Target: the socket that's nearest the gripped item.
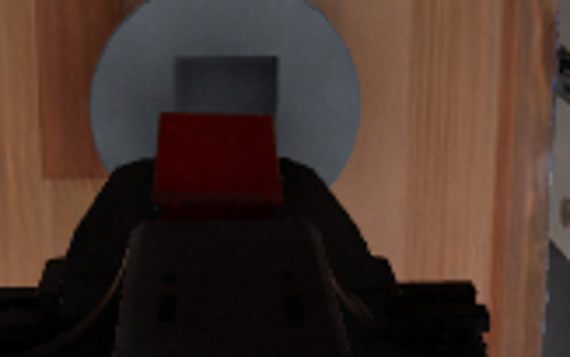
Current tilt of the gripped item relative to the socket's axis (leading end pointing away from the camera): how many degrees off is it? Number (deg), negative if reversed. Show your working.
Leading end at (213, 156)
20 mm back along its center line: (214, 216)
If it were straight, that would be at (215, 193)
The difference has a component of 25.1 px farther from the camera
At about 4.06 px/mm, that's 25.1 / 4.06 = 6.2 mm
Its tail end leans asin(6.2 / 20) = 18° that way, so its leading end points closer to the camera
Final answer: -18
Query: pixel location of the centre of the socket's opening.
(225, 109)
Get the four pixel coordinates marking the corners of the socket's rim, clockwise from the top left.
(173, 56), (278, 56), (276, 161), (174, 162)
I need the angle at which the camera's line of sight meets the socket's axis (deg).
21
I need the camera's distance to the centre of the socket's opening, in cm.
22.3 cm
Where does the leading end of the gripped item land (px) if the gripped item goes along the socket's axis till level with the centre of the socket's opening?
(211, 116)
